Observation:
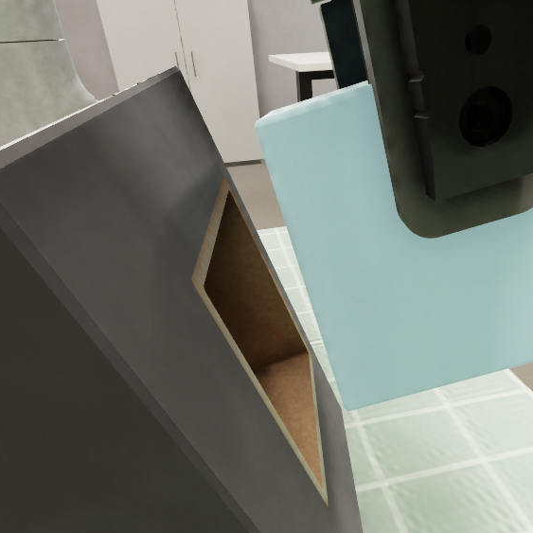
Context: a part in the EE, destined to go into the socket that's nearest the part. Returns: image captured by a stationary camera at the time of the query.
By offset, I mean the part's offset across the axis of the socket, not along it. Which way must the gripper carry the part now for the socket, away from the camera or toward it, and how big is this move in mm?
Away from the camera, 5.8 mm.
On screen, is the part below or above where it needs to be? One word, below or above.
above
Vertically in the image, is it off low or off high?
High
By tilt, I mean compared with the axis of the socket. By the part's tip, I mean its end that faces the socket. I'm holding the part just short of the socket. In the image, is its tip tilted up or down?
Up
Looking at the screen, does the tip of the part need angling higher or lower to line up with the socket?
Lower
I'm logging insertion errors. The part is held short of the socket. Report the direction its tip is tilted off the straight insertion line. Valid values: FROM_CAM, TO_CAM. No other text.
TO_CAM
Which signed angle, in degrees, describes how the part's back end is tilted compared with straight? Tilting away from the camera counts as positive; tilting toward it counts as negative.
+2.5°
